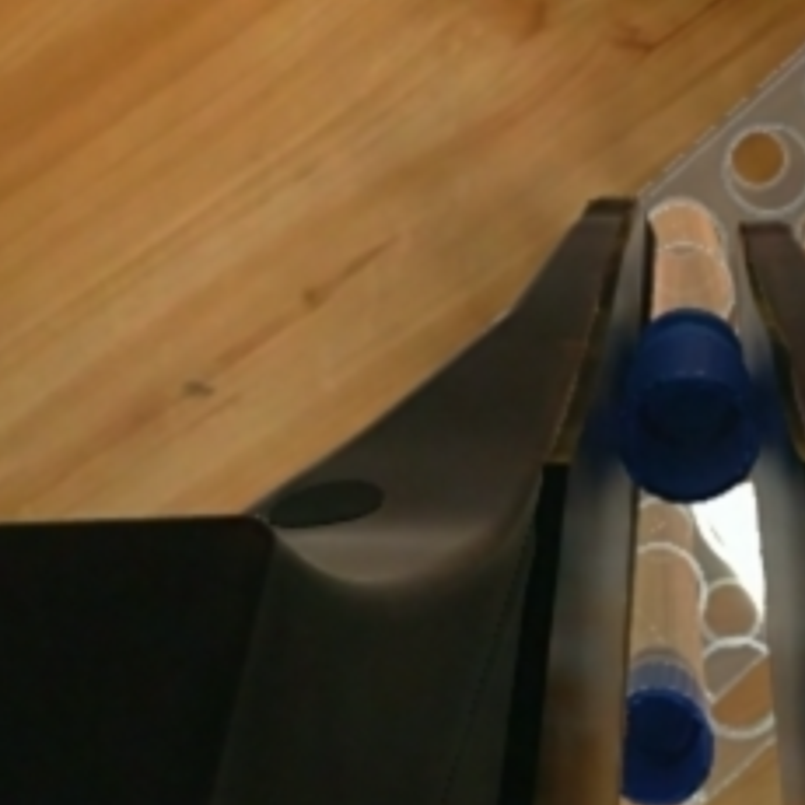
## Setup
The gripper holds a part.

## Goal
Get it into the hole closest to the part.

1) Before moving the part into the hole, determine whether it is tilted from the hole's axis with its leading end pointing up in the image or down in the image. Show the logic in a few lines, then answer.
Leading end at (689, 350)
10 mm back along its center line: (688, 402)
If it were straight, that would be at (689, 373)
The difference has a component of 29.7 px down in the image
At about 10.81 px/mm, that's 29.7 / 10.81 = 2.7 mm
Its rear end leans asin(2.7 / 10) = 16° that way, so its leading end points up in the image
Answer: Up

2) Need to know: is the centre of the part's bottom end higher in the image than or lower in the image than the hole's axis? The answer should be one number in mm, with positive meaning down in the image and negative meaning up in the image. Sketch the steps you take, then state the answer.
Leading end at (689, 350), hole at (684, 291)
Gap along the axis ≈ 26.5 mm
Pushed straight in, it lands at (687, 302)
Its miss has a component of 11.1 px down in the image
Scale that way ≈ 8.26 px/mm
Offset = 11.1 / 8.26 = 1.3 mm
Answer: 1.3

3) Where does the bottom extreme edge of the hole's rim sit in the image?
(684, 338)

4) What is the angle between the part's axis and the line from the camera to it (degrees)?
28 degrees
